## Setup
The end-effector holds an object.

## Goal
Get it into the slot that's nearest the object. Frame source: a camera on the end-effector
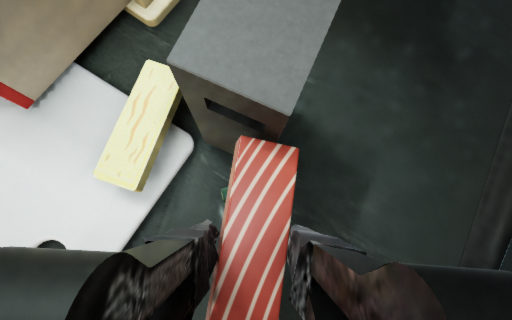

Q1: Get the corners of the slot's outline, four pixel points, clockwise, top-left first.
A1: (203, 97), (265, 124), (263, 133), (207, 108)
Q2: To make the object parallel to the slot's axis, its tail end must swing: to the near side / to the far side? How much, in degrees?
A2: far side, 3 degrees
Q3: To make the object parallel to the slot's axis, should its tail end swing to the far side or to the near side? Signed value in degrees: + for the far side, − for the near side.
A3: 3
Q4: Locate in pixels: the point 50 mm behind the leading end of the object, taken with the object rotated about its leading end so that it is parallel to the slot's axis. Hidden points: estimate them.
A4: (215, 261)
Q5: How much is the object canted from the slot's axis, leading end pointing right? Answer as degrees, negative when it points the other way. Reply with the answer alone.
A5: -15
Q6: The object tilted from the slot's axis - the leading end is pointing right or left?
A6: left
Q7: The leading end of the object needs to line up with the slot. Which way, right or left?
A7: left
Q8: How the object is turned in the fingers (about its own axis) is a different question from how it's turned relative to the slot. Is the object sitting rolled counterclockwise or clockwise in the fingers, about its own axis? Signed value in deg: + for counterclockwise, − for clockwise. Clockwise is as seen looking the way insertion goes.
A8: -12
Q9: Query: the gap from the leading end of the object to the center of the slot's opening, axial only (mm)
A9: 3.5 mm
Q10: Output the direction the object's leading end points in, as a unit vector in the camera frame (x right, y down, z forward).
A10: [0.15, -0.96, 0.22]
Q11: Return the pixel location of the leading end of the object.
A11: (267, 144)
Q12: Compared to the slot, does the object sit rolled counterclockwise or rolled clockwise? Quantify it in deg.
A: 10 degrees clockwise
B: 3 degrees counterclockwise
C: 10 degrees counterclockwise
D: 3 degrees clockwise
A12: A
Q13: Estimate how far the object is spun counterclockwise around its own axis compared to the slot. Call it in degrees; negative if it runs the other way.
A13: -10
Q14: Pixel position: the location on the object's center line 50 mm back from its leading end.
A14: (248, 271)
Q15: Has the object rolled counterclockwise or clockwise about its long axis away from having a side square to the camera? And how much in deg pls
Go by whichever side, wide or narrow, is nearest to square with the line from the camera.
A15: clockwise, 14 degrees
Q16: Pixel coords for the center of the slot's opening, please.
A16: (234, 116)
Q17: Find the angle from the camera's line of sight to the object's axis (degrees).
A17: 74 degrees
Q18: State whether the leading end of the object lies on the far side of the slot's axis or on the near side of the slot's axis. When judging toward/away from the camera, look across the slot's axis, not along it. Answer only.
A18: far side
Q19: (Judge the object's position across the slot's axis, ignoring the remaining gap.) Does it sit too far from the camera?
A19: Yes.
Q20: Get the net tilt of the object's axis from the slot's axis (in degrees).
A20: 15 degrees
